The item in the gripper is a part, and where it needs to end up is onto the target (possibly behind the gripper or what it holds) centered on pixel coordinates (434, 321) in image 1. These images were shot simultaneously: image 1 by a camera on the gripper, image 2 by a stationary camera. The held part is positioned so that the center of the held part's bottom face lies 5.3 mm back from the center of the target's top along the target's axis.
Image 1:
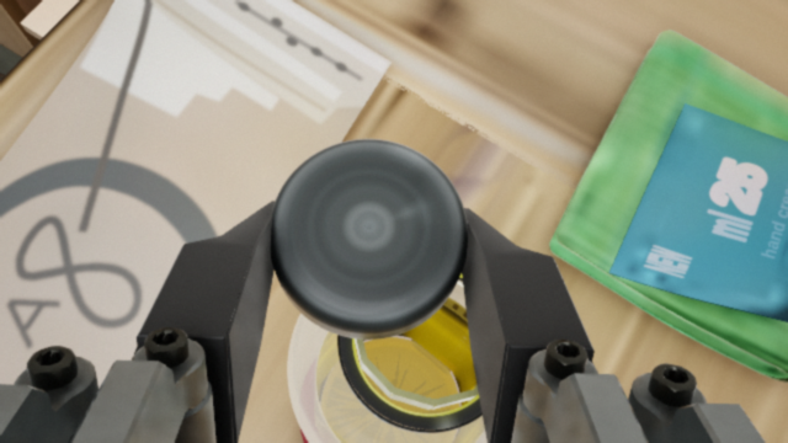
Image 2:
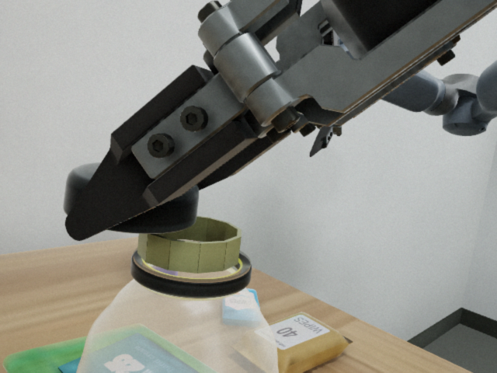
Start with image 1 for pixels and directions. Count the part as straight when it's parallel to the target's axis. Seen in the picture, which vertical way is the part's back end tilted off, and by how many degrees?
Down, 3°
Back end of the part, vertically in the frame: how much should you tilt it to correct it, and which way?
3°, up
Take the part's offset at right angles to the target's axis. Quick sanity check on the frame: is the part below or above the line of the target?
Above
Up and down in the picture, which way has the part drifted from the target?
Up
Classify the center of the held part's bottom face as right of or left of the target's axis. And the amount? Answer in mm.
left, 14.5 mm
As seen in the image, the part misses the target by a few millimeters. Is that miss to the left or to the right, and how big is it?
To the left, 14.5 mm
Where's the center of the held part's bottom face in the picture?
(368,244)
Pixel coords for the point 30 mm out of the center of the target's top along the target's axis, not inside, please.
(453,286)
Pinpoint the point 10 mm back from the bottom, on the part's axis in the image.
(369,231)
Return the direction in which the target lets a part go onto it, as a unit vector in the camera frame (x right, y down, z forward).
[-0.05, 0.34, 0.94]
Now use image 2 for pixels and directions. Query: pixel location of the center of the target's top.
(192,227)
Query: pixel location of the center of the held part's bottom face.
(132,213)
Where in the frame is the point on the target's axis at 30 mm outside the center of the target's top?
(200,140)
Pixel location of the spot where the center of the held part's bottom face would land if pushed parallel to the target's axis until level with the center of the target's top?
(130,229)
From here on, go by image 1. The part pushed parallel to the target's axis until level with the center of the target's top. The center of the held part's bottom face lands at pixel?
(368,251)
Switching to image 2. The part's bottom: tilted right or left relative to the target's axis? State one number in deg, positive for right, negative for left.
-2
